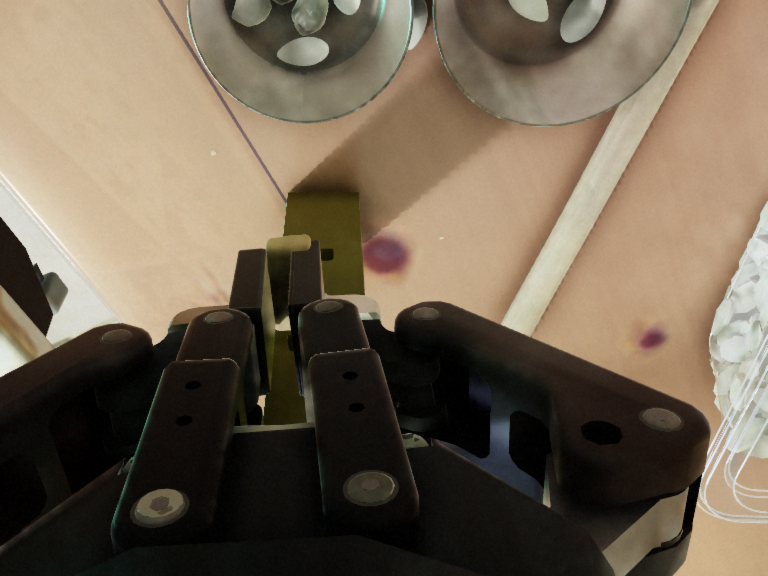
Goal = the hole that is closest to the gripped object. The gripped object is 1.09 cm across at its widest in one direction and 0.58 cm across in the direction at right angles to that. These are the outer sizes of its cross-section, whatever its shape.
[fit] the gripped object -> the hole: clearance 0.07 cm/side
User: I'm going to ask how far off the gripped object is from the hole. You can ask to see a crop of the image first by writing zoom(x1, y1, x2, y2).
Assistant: zoom(190, 210, 360, 380)
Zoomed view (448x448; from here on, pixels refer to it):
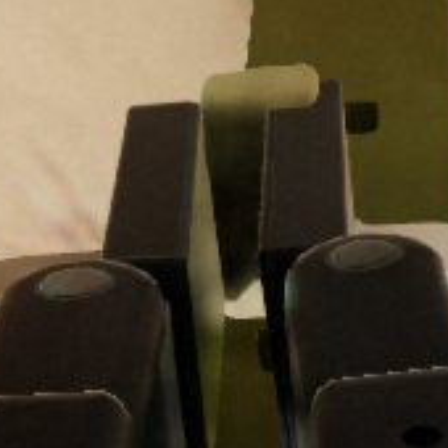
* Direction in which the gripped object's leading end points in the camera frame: [-0.01, 0.81, 0.59]
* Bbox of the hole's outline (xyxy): [256, 328, 378, 373]
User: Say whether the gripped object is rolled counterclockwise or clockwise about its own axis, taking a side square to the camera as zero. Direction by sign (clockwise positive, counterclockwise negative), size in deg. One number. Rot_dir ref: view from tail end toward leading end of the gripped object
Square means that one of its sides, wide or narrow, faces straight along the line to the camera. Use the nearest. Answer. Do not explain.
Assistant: +10
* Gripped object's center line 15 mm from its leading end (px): [263, 186]
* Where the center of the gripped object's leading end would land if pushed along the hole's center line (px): [275, 352]
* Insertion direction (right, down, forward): [-0.02, 0.82, 0.57]
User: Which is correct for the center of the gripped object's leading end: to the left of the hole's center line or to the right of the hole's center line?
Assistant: Left
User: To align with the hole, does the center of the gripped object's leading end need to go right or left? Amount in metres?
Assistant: Right, 0.0041 m
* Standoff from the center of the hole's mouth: 0.0053 m
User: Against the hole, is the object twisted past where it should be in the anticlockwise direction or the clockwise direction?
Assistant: clockwise
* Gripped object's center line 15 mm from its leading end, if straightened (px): [266, 184]
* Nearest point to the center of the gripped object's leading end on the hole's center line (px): [315, 309]
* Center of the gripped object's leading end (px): [273, 310]
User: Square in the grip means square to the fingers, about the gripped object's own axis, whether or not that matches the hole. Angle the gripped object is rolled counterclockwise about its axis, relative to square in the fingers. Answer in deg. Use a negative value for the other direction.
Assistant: -8
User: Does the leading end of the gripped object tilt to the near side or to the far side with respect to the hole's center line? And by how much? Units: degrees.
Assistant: Far side, 1°
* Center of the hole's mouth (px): [317, 351]
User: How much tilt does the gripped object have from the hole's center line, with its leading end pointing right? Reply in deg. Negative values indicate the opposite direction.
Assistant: +1
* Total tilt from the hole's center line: 1°
